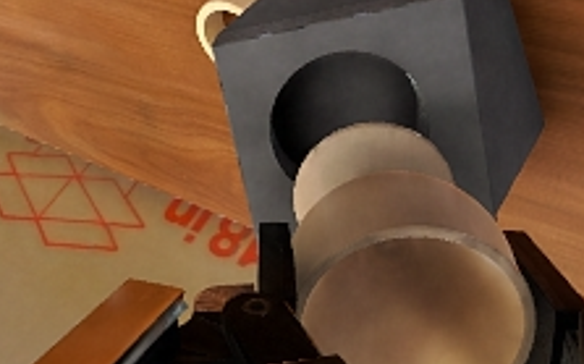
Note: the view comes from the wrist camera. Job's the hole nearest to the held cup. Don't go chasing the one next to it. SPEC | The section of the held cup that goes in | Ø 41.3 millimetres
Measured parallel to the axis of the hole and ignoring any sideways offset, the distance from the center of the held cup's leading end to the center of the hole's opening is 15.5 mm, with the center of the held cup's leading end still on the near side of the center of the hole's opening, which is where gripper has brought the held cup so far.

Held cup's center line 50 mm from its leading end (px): (404, 309)
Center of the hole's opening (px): (349, 129)
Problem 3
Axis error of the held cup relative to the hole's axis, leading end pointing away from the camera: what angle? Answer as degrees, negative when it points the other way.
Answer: -7
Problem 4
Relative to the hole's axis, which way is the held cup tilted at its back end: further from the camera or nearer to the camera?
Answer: Further
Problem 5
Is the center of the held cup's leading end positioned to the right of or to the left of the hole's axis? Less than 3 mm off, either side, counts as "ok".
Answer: ok
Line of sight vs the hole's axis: 16°
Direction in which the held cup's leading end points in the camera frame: [0.05, -0.36, 0.93]
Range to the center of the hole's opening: 20.6 cm
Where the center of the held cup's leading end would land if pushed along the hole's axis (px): (365, 173)
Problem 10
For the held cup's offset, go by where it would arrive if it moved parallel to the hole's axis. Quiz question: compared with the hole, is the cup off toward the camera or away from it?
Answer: Away from it
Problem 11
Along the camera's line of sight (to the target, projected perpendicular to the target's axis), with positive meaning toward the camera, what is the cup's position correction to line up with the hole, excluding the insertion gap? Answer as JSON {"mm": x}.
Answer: {"mm": 14}
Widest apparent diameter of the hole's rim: 161 px
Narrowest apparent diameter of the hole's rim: 152 px
